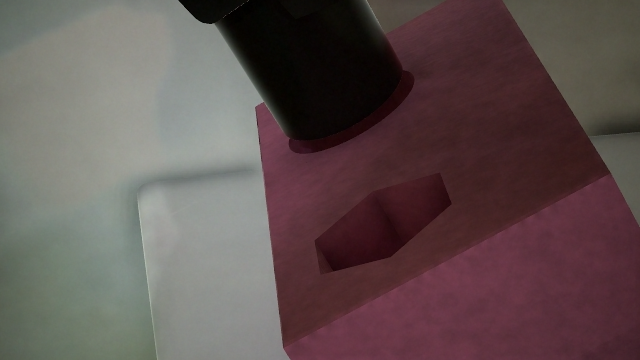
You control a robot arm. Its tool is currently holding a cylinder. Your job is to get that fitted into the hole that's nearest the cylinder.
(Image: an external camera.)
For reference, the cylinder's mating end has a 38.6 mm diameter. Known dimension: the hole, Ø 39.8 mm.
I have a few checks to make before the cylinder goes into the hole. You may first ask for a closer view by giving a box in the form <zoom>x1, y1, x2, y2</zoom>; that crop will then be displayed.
<zoom>230, 0, 500, 270</zoom>
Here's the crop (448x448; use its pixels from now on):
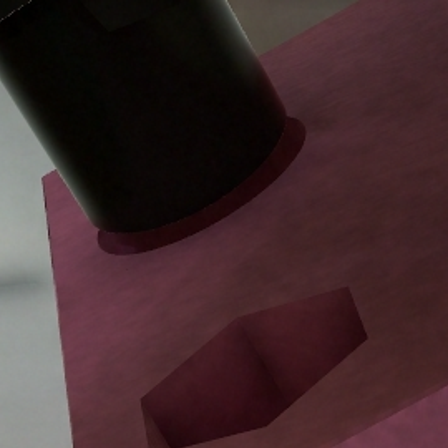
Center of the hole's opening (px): (200, 184)
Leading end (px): (185, 162)
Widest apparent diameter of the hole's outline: 237 px
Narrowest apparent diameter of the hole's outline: 78 px
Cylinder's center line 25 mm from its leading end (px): (115, 42)
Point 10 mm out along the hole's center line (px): (171, 135)
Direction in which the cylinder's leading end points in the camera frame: [0.47, 0.76, 0.46]
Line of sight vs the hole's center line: 71°
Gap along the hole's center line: 4.6 mm
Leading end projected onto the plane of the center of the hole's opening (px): (198, 184)
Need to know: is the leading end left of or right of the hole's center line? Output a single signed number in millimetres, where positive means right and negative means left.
-0.2
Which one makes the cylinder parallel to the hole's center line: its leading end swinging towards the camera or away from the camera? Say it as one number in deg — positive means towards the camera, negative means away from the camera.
7
